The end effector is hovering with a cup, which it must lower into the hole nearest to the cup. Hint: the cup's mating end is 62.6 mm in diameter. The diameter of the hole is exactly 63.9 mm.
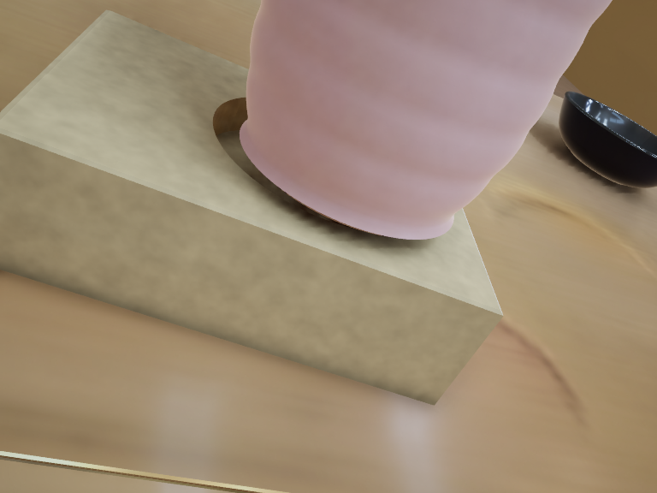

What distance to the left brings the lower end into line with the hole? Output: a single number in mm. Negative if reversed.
7.3

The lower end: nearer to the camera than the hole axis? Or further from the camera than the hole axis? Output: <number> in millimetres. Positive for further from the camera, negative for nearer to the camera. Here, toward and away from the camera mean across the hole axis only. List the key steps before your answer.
Lower end at (347, 175), hole at (324, 159)
Gap along the axis ≈ 2.7 mm
Pushed straight in, it lands at (342, 184)
Its miss has a component of 13.9 px nearer to the camera
Scale that way ≈ 1.52 px/mm
Offset = 13.9 / 1.52 = 9.1 mm
=> -9.1

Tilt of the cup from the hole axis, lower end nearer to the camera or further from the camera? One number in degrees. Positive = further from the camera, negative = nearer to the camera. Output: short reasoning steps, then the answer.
Lower end at (347, 175)
30 mm back along its center line: (396, 69)
If it were straight, that would be at (401, 72)
The difference has a component of 0.7 px further from the camera
At about 1.05 px/mm, that's 0.7 / 1.05 = 0.7 mm
Its rear end leans asin(0.7 / 30) = 1° that way, so its lower end points nearer to the camera
=> -1

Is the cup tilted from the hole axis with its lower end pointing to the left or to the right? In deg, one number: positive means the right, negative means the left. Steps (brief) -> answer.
Lower end at (347, 175)
30 mm back along its center line: (396, 69)
If it were straight, that would be at (401, 72)
The difference has a component of 5.7 px to the left
At about 4.2 px/mm, that's 5.7 / 4.2 = 1.4 mm
Its rear end leans asin(1.4 / 30) = 3° that way, so its lower end points to the right
=> 3
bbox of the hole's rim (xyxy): [213, 97, 427, 233]
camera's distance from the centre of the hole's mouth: 18.0 cm
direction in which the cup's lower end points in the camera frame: [-0.38, 0.79, 0.48]
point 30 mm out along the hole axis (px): (373, 60)
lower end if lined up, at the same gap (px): (328, 150)
